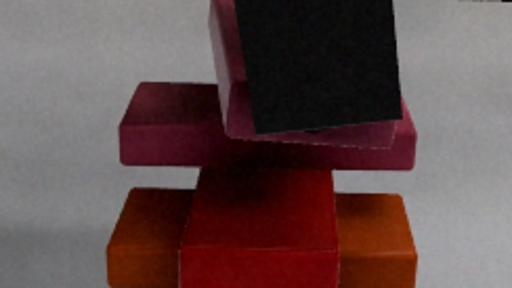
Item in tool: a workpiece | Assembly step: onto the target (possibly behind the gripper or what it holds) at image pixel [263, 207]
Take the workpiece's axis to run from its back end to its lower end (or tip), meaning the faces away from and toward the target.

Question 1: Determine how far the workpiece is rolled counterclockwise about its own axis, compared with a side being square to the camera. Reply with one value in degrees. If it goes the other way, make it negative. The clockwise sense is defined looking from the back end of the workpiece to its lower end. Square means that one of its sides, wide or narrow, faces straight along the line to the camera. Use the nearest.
10
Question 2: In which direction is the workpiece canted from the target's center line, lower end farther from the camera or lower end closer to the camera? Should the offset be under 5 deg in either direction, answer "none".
none
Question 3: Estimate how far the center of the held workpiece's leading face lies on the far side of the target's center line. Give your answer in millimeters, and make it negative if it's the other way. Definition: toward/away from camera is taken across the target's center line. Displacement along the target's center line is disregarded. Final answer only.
8.2
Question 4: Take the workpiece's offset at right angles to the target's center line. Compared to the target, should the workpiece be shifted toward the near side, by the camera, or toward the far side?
Toward the near side, 8.2 mm.
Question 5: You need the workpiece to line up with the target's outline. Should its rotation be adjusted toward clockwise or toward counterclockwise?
It should be adjusted toward clockwise.
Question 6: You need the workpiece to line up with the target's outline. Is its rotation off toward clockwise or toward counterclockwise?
It's off toward counterclockwise.
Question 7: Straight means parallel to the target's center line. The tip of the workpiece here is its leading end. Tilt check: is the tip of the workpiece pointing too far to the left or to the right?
left
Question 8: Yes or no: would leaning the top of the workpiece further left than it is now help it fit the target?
yes
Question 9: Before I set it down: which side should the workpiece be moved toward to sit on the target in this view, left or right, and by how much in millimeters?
Left, 2.6 millimeters
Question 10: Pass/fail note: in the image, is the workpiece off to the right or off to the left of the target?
Off to the right
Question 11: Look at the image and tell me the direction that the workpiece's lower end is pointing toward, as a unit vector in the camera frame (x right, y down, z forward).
[-0.15, 0.93, 0.34]
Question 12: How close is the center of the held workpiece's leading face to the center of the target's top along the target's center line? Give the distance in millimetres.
15.1 mm
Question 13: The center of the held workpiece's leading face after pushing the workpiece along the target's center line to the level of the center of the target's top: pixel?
(282, 180)
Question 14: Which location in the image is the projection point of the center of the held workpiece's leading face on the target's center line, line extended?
(265, 100)
